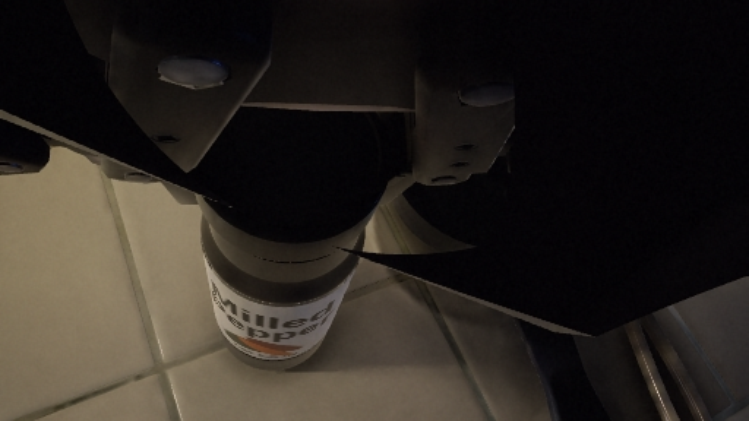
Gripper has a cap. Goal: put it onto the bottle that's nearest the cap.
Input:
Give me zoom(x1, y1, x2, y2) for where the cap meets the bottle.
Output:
zoom(170, 50, 440, 320)
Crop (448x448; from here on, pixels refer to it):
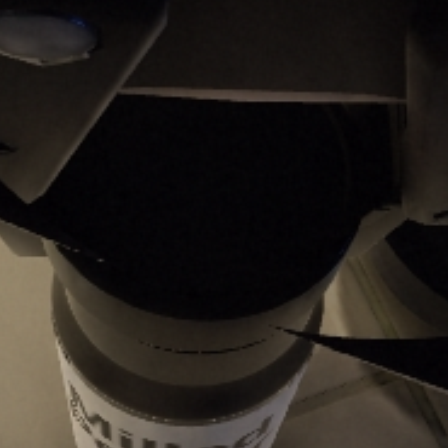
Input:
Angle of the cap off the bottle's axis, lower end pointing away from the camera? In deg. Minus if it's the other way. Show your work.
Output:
Lower end at [199, 207]
10 mm back along its center line: [203, 173]
If it were straight, that would be at [203, 169]
The difference has a component of 4.5 px toward the camera
At about 6.13 px/mm, that's 4.5 / 6.13 = 0.7 mm
Its rear end leans asin(0.7 / 10) = 4° that way, so its lower end points away from the camera
Answer: 4
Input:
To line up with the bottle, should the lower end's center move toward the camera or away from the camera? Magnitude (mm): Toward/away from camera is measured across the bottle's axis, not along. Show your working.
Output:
Lower end at [199, 207], bottle at [199, 228]
Gap along the axis ≈ 1.7 mm
Pushed straight on, it lands at [198, 213]
Its miss has a component of 14.9 px away from the camera
Scale that way ≈ 5.86 px/mm
Offset = 14.9 / 5.86 = 2.5 mm
Answer: 2.5 mm toward
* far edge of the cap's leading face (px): [214, 82]
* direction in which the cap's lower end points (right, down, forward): [-0.20, 0.40, 0.89]
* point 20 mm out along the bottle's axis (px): [209, 149]
